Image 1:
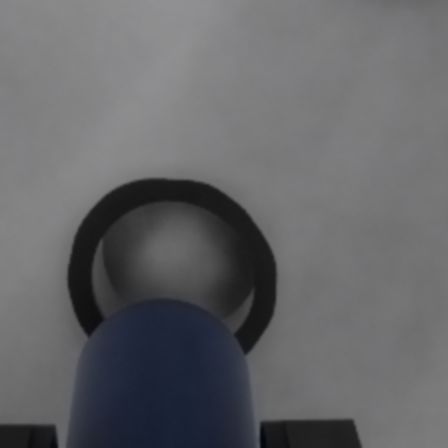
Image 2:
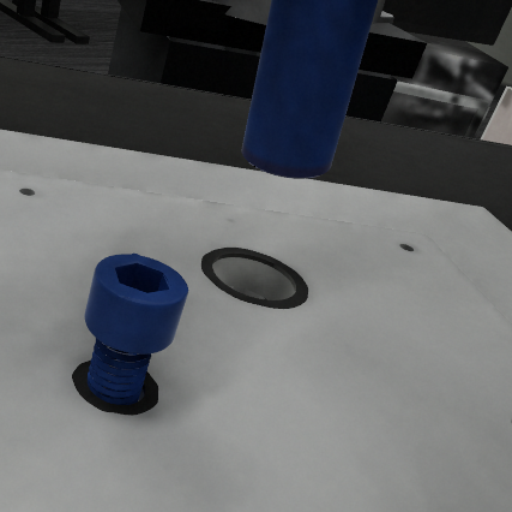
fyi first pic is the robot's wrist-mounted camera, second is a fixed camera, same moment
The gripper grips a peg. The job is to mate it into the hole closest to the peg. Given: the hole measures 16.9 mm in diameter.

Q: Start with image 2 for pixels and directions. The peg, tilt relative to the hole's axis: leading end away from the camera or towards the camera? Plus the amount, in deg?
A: Away, 6 degrees

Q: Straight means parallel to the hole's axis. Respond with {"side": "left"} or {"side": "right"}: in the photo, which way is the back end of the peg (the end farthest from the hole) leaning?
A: {"side": "left"}

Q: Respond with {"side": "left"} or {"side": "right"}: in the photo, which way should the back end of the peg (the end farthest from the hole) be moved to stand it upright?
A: {"side": "right"}
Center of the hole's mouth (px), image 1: [172, 281]
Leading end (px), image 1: [162, 384]
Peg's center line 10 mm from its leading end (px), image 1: [161, 425]
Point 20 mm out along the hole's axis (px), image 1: [148, 362]
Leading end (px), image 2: [285, 159]
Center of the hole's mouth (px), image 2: [254, 275]
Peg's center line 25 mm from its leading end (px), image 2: [320, 17]
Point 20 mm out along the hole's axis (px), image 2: [287, 184]
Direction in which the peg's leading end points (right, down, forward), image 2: [-0.08, 0.80, 0.59]
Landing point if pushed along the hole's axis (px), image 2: [245, 273]
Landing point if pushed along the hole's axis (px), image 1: [190, 282]
